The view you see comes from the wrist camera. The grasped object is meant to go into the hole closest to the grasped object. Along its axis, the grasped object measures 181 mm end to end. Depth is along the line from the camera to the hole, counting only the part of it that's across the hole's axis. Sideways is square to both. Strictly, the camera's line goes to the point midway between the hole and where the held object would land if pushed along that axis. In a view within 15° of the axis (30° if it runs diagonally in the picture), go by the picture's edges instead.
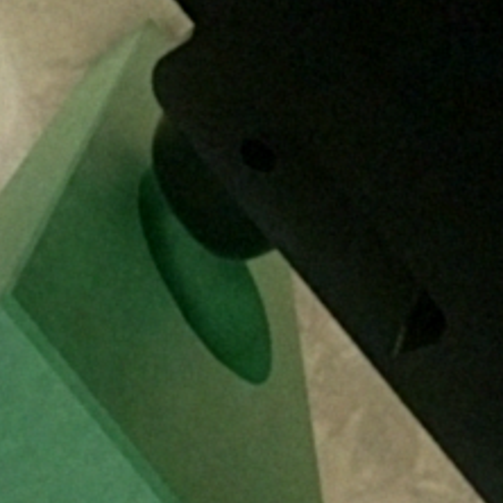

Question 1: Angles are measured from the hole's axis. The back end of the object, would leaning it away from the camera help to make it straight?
Yes

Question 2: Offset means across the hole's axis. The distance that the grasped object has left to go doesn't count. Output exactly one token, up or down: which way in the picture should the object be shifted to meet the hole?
down

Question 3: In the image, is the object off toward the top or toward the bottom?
Top

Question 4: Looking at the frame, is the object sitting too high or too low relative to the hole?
Too high
